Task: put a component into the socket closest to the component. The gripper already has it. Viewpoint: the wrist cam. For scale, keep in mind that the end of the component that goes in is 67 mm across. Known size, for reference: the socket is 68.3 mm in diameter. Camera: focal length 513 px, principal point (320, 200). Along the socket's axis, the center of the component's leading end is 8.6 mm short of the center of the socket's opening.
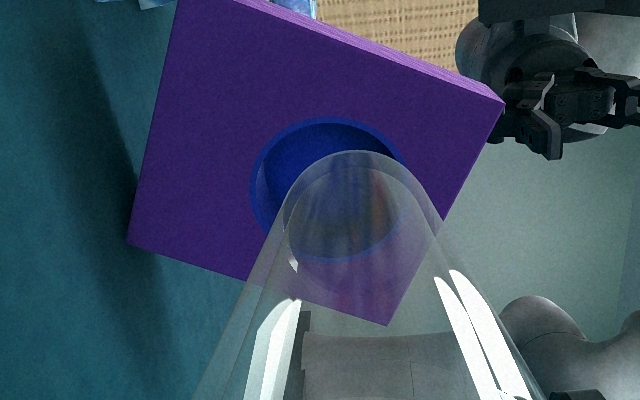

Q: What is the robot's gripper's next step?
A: Tilt the component's rear end 11° to the far side, pivoting on its leading end. Shift the component 12.1 mm left and 9.5 mm to the near side. Then slide it straight in.
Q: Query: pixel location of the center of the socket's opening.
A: (329, 194)
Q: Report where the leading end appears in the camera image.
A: (355, 222)
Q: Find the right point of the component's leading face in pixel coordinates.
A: (429, 223)
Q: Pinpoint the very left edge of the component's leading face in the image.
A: (282, 220)
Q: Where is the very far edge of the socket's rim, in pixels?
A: (329, 257)
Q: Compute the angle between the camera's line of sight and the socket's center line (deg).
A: 25
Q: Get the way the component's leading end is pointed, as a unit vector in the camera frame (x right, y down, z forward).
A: [0.05, -0.26, 0.96]
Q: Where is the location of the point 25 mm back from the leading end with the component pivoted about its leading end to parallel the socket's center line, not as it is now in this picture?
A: (357, 251)
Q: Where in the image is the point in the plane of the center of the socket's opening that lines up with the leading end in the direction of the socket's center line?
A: (355, 213)
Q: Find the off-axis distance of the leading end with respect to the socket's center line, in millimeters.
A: 15.3
